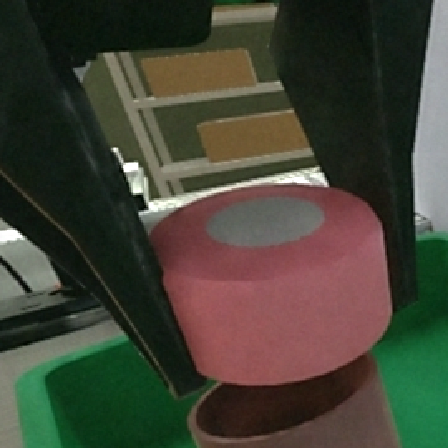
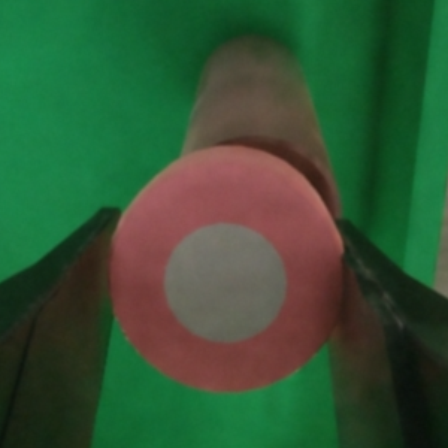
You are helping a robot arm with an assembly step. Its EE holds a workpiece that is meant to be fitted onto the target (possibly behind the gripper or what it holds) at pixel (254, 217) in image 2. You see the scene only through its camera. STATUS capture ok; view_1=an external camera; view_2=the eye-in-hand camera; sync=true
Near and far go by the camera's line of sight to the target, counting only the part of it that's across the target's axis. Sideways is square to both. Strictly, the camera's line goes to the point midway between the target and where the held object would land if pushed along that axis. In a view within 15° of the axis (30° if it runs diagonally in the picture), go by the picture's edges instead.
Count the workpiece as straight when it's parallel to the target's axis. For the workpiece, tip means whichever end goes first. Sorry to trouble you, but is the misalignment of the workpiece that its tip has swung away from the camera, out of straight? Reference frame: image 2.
Yes
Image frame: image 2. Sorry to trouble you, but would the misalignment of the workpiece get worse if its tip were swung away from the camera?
Yes
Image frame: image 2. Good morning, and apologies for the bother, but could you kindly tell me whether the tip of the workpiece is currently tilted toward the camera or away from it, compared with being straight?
Away
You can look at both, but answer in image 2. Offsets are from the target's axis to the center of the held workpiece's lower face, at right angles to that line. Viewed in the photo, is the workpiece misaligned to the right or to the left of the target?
Left
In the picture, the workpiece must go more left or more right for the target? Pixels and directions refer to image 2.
More right
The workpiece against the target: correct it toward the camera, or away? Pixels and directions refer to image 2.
away
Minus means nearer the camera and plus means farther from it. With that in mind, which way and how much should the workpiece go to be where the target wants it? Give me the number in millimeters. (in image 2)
+1 mm
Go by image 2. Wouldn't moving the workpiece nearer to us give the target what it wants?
No
